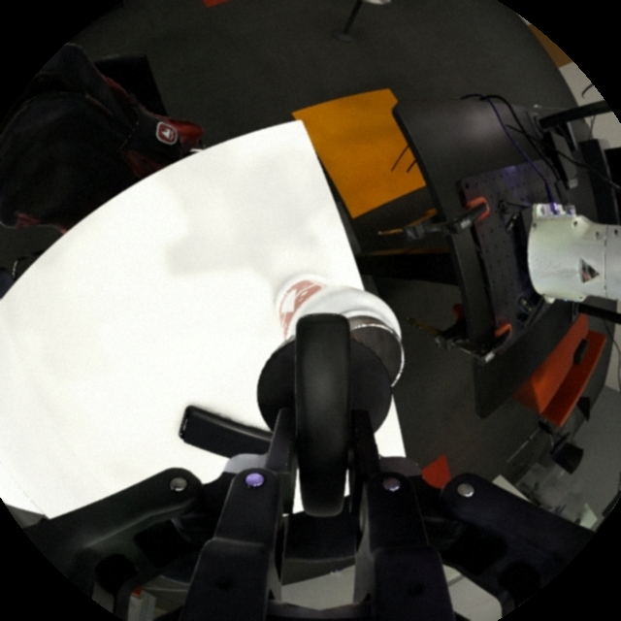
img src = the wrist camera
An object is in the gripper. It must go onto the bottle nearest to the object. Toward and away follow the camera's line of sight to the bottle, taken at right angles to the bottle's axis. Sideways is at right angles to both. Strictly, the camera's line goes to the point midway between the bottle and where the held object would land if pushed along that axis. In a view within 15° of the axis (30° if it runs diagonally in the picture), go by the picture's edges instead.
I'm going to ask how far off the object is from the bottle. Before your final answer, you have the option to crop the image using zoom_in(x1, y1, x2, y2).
zoom_in(160, 300, 450, 590)
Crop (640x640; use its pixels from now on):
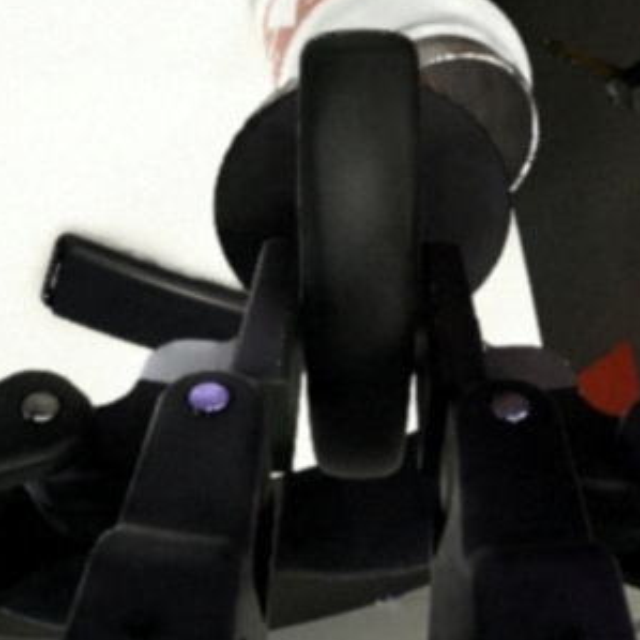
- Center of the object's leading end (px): (362, 184)
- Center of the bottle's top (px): (454, 148)
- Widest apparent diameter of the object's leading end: 256 px
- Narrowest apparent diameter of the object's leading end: 233 px
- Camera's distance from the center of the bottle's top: 16.2 cm
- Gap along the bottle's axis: 10 mm
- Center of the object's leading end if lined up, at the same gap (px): (468, 163)
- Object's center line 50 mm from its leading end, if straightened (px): (424, 306)
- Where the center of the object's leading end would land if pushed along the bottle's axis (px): (354, 167)
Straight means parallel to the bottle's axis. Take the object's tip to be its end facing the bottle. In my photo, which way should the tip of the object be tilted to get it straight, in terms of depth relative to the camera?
Toward the camera
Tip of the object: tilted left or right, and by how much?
Right by 9°
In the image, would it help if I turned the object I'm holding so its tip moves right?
No
